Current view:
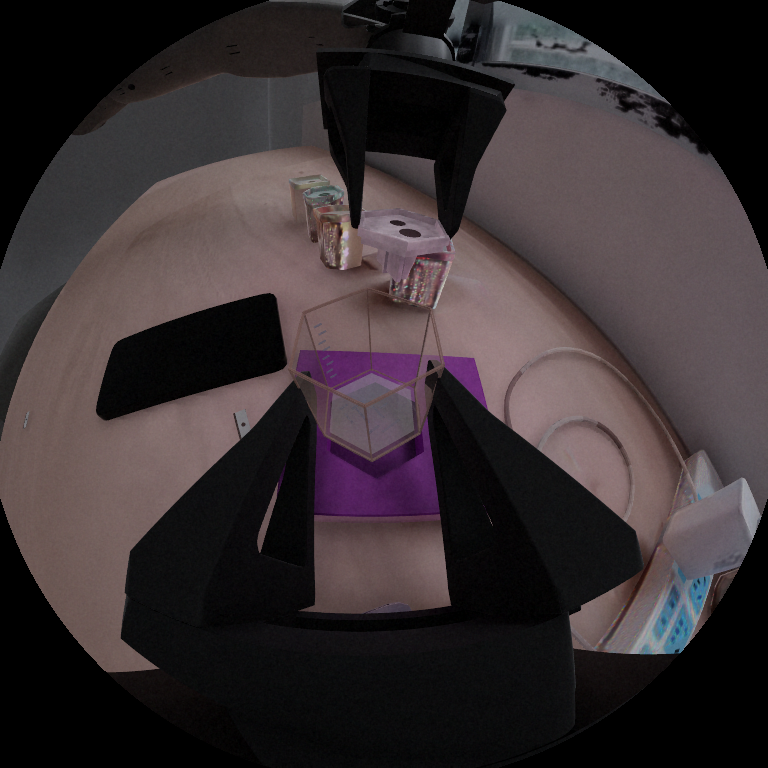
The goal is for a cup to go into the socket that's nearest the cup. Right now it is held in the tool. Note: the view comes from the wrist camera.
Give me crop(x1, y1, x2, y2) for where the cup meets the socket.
crop(280, 250, 540, 510)
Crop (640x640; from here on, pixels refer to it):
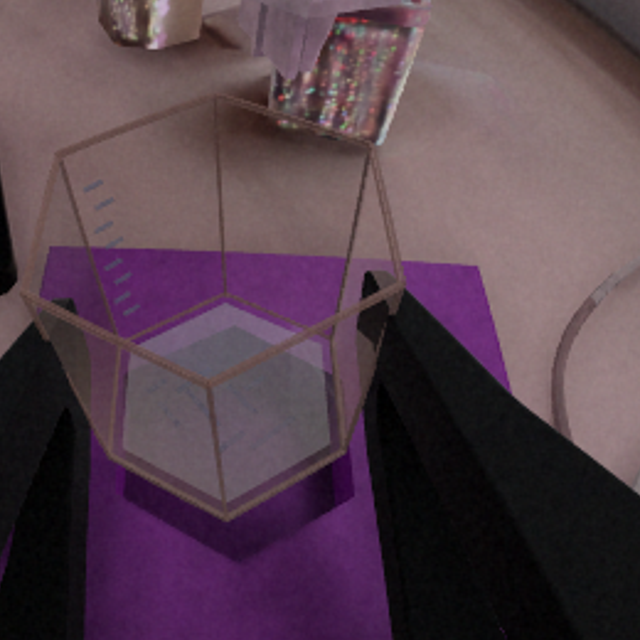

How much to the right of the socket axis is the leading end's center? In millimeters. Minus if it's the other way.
-2

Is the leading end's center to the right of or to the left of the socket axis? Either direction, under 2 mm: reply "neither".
left

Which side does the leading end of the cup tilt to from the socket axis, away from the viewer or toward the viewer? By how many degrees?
0°

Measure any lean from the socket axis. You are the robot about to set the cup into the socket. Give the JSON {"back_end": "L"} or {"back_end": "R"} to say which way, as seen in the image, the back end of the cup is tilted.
{"back_end": "L"}

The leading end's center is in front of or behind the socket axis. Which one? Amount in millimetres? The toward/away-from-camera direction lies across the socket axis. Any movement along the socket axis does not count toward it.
behind, 3 mm

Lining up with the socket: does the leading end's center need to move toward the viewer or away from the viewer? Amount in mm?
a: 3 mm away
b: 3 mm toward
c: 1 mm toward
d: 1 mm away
b
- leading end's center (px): (226, 397)
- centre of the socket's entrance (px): (235, 434)
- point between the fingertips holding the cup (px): (217, 316)
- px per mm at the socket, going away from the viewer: 5.2
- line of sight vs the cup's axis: 30°
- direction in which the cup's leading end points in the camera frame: [0.00, 0.58, 0.81]
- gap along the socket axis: 6 mm
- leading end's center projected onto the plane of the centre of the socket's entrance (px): (223, 415)
